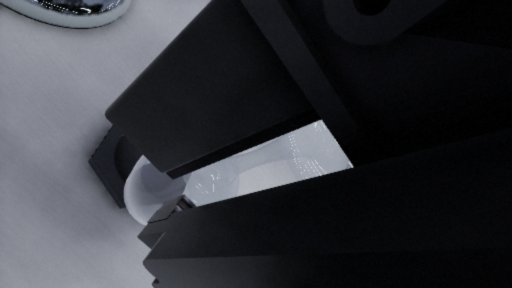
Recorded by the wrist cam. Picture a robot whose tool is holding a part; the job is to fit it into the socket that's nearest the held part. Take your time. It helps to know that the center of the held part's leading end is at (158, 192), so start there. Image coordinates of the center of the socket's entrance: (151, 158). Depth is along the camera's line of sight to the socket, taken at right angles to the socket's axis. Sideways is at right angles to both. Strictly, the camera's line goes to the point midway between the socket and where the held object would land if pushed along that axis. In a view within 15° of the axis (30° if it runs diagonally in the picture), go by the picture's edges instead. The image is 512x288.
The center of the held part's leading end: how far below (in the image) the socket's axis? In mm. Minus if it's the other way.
32.8
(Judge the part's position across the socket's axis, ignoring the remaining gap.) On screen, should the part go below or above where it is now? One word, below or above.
above
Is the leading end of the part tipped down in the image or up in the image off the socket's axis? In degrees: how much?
0°
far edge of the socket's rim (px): (179, 145)
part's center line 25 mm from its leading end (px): (169, 188)
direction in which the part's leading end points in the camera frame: [-0.65, 0.26, 0.72]
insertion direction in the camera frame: [-0.64, 0.27, 0.72]
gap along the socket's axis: 4.4 mm
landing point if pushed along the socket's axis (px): (156, 193)
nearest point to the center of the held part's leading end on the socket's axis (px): (153, 157)
